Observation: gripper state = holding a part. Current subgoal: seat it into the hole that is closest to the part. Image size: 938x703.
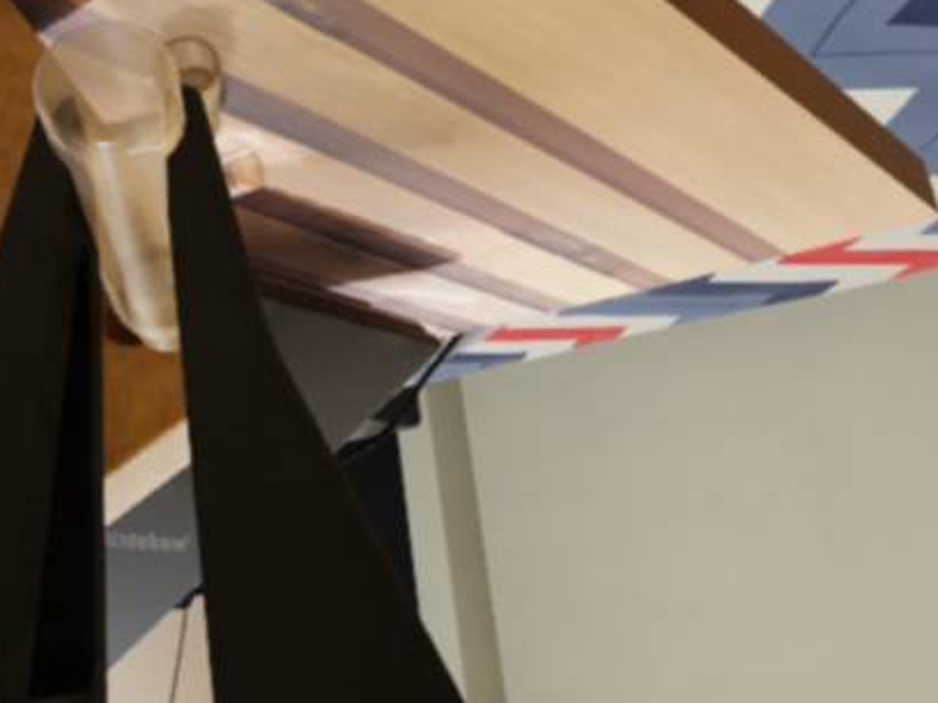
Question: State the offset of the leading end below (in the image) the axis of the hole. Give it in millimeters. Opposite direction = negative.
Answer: 5

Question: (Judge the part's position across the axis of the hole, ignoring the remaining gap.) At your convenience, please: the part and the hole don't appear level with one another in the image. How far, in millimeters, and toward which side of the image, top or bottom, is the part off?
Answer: Toward the bottom, 5 mm

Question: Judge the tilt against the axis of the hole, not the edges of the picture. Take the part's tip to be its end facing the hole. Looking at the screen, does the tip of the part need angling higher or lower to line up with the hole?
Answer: Higher

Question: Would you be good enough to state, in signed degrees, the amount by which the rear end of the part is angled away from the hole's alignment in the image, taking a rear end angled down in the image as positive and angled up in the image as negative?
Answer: -5°

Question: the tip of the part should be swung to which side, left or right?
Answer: right

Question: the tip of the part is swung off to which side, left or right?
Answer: left

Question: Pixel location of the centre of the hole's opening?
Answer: (134, 299)

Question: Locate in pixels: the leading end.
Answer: (168, 317)

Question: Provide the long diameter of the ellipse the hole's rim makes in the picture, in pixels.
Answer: 96

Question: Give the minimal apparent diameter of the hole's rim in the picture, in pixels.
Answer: 89

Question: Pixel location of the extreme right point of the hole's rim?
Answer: (181, 297)

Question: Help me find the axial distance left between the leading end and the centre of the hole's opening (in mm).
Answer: 9

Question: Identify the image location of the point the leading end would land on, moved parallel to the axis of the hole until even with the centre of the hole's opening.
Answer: (178, 332)

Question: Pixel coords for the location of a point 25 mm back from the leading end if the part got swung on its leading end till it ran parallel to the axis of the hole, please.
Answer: (138, 268)
